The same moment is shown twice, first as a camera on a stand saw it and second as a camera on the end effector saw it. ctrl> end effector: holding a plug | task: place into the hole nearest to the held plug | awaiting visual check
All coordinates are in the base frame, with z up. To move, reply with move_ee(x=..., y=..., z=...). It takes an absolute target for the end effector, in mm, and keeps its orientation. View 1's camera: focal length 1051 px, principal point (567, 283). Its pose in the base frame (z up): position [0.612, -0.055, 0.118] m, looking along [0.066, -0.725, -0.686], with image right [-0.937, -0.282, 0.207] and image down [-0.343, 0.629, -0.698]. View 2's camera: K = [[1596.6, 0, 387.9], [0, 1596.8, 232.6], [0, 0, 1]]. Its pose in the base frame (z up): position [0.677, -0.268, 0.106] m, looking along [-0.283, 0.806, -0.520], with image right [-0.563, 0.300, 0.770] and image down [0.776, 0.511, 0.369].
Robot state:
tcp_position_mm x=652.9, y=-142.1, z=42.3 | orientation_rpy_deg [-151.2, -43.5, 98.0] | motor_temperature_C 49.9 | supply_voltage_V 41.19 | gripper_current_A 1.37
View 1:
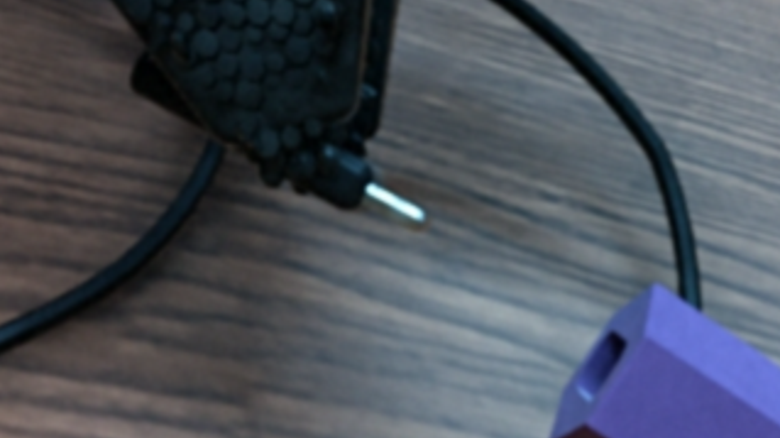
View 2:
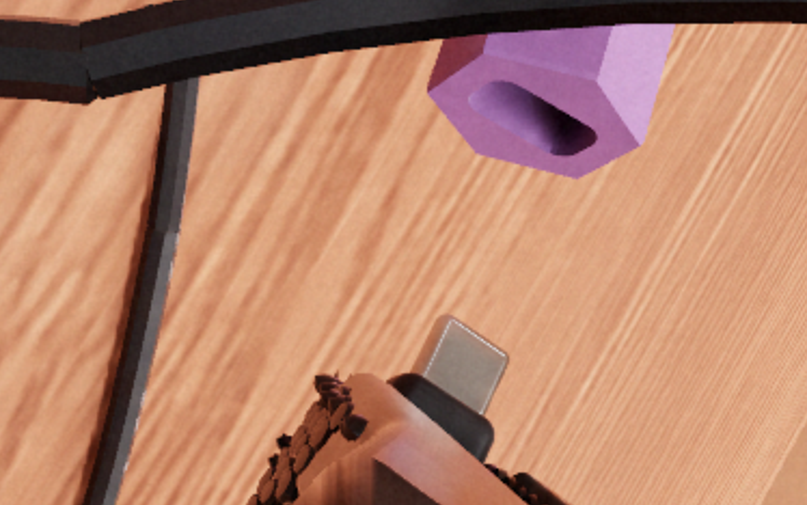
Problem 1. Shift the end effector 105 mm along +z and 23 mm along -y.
move_ee(x=652.9, y=-165.1, z=147.3)
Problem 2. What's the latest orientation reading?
[-151.2, -43.5, 98.0]
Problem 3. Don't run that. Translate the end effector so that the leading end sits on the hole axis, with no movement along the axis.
move_ee(x=653.4, y=-140.5, z=40.9)
